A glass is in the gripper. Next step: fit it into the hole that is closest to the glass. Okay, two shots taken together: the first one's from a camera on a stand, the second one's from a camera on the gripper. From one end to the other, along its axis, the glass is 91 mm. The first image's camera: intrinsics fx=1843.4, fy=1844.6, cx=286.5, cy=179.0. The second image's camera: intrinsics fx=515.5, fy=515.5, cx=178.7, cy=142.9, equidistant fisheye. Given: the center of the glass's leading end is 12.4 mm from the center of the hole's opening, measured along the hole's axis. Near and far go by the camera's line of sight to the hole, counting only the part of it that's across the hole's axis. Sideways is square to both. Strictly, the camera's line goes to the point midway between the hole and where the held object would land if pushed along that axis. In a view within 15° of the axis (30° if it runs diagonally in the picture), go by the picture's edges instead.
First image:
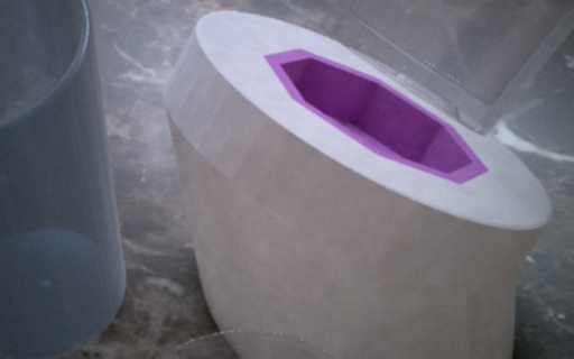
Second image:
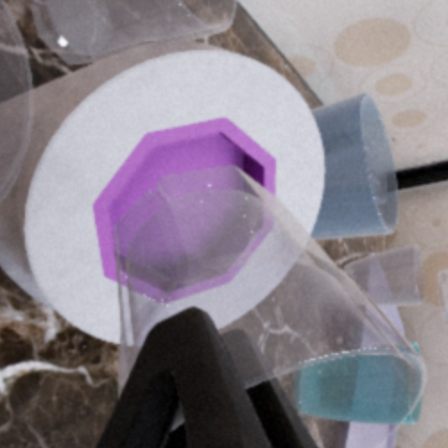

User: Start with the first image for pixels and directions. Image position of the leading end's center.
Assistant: [401, 82]
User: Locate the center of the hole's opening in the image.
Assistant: [377, 113]
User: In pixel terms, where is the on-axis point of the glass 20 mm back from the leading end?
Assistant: [435, 31]
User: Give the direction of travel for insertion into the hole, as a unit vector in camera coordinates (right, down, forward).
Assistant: [-0.46, 0.83, 0.32]
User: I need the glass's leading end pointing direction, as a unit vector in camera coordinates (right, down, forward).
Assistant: [-0.55, 0.83, 0.10]
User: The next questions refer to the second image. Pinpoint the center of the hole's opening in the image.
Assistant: [192, 217]
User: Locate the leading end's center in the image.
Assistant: [198, 237]
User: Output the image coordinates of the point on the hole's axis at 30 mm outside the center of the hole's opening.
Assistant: [228, 254]
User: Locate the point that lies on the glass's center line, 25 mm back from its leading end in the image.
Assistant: [217, 283]
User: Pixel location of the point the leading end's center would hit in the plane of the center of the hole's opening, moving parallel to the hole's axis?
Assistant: [185, 223]
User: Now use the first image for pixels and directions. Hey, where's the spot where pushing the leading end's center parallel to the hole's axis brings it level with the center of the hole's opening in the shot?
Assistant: [383, 114]
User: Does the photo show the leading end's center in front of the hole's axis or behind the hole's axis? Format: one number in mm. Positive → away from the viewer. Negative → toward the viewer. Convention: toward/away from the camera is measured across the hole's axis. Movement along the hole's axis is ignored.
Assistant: 3.3
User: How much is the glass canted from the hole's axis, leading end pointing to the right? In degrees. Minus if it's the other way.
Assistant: -5
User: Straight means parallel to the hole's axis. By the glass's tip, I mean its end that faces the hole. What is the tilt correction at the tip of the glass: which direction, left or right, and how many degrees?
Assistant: Right, 5°
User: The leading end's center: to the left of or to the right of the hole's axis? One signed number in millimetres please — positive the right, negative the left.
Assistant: 2.0
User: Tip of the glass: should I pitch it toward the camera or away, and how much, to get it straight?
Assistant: Away, 13°
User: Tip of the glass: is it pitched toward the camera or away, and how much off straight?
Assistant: Toward, 13°
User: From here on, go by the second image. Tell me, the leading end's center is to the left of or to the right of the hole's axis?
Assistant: left
